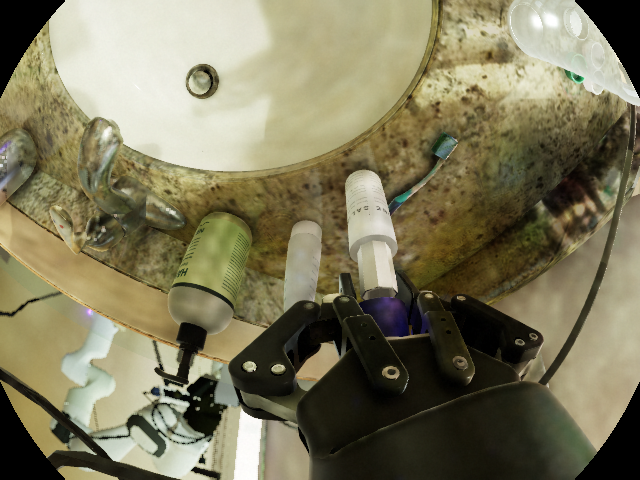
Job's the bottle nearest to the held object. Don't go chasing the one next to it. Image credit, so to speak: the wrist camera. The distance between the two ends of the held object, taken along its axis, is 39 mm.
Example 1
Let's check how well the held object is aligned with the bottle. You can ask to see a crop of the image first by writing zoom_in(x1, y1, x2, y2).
zoom_in(320, 260, 420, 360)
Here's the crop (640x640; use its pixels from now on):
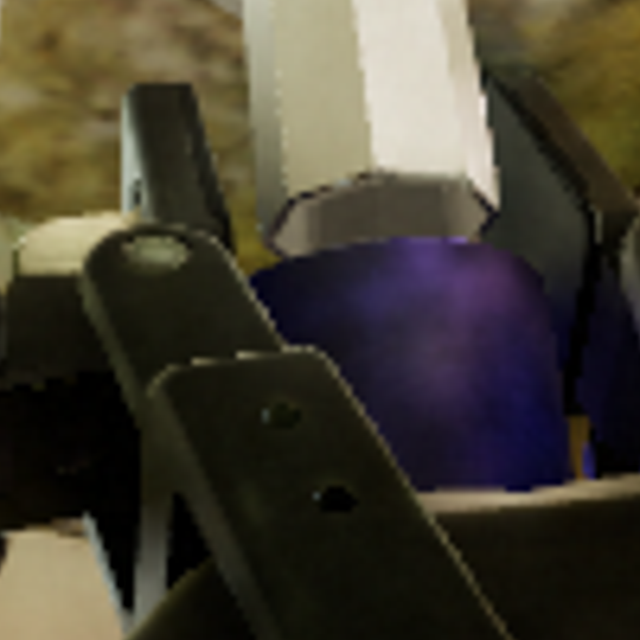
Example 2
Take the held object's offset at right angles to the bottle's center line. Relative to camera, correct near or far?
Near
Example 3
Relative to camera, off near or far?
Far
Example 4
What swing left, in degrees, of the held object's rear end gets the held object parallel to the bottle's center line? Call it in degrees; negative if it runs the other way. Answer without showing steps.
1
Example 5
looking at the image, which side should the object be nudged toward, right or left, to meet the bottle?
right
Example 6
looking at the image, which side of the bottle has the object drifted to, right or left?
left
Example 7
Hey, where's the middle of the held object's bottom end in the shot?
(371,320)
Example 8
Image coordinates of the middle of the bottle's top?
(382,229)
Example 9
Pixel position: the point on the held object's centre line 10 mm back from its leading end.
(381,412)
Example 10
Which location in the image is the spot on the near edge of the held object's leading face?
(361,237)
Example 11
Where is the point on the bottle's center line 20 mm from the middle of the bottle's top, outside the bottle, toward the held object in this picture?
(402,418)
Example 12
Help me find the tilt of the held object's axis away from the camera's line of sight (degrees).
65
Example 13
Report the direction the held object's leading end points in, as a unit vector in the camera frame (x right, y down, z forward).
[0.02, -0.73, 0.68]
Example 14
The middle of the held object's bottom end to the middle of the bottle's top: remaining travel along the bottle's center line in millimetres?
6.6 mm
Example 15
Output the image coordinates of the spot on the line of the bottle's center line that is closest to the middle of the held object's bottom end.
(388,289)
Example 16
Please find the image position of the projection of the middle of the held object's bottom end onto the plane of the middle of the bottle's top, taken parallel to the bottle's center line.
(365,262)
